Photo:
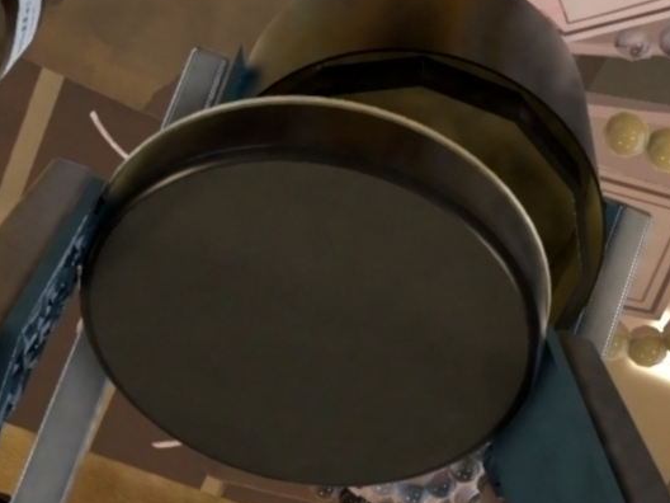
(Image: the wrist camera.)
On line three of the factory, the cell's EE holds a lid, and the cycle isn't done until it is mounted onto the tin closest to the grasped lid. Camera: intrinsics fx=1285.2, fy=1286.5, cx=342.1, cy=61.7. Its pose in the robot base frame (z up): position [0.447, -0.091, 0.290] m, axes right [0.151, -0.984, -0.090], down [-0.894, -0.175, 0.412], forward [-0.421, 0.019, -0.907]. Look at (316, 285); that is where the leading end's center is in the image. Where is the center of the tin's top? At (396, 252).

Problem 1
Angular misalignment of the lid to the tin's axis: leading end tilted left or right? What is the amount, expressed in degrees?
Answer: Right, 1 degree
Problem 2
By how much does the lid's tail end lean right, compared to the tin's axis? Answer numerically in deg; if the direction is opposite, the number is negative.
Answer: -1
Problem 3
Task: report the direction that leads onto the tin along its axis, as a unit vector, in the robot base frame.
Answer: [0.00, 0.00, -1.00]
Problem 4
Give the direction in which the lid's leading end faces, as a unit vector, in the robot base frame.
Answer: [0.16, -0.01, -0.99]
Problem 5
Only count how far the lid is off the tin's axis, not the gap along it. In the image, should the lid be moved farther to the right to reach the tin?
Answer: Yes
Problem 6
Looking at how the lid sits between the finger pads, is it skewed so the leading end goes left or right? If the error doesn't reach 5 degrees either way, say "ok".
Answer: ok
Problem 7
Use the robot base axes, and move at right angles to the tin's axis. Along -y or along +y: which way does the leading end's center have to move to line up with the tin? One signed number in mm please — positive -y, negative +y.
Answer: 11.2
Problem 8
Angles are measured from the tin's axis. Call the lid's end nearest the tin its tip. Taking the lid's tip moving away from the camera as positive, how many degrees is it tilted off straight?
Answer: -9°
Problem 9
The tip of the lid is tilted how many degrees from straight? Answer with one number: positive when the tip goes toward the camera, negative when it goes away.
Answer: +9°
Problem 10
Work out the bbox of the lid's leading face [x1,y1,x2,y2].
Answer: [91, 94, 549, 441]
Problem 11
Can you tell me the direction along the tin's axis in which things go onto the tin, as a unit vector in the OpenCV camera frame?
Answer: [0.09, -0.41, 0.91]
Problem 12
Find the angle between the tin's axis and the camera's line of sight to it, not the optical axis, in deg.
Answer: 33 degrees
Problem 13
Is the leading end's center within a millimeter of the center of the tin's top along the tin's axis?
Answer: No
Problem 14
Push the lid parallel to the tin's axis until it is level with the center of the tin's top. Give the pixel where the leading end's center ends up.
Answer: (324, 240)
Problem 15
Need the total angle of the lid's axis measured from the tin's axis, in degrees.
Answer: 9 degrees
